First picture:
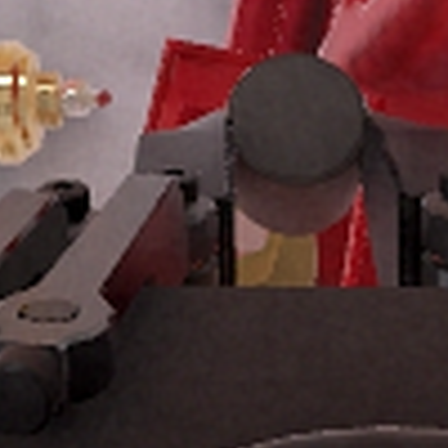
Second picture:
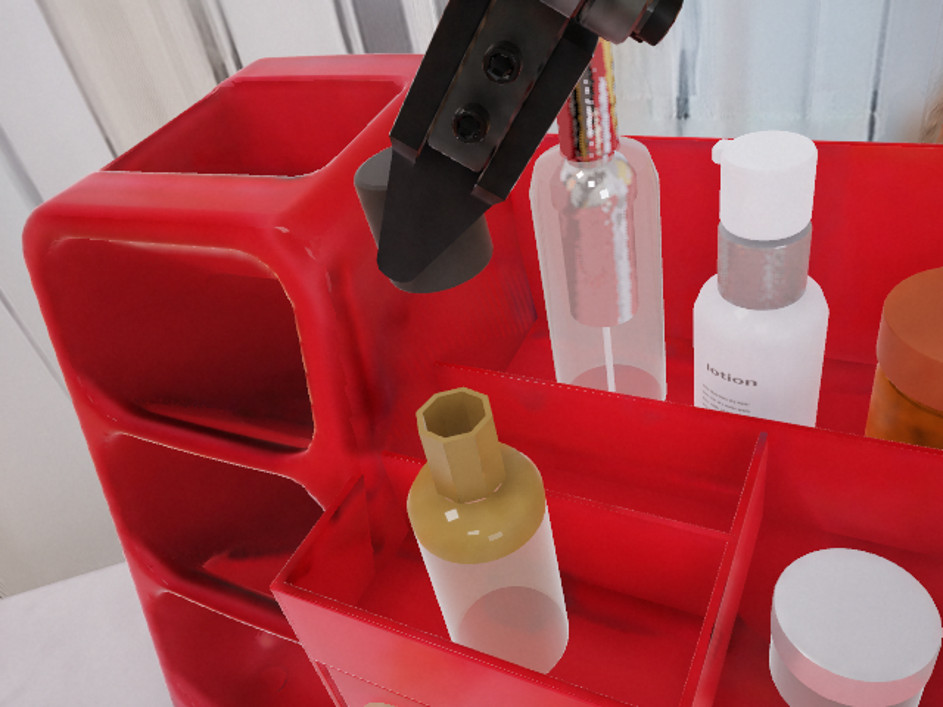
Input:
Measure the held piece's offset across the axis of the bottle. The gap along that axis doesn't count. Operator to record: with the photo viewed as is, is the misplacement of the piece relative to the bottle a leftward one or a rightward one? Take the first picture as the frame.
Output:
Rightward
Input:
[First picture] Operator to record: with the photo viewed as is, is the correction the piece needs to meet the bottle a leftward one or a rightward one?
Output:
Leftward
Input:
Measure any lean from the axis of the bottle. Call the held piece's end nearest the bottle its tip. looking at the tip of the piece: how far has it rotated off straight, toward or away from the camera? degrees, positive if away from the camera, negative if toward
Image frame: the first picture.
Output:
-4°
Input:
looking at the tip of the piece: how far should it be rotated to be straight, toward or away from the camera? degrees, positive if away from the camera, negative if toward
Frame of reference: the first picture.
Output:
+4°
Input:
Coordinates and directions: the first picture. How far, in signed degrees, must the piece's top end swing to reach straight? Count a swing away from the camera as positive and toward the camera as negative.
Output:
-4°
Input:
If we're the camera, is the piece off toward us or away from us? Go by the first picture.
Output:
toward us
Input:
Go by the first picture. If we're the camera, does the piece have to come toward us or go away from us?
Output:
away from us
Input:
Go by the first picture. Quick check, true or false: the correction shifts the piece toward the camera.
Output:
False
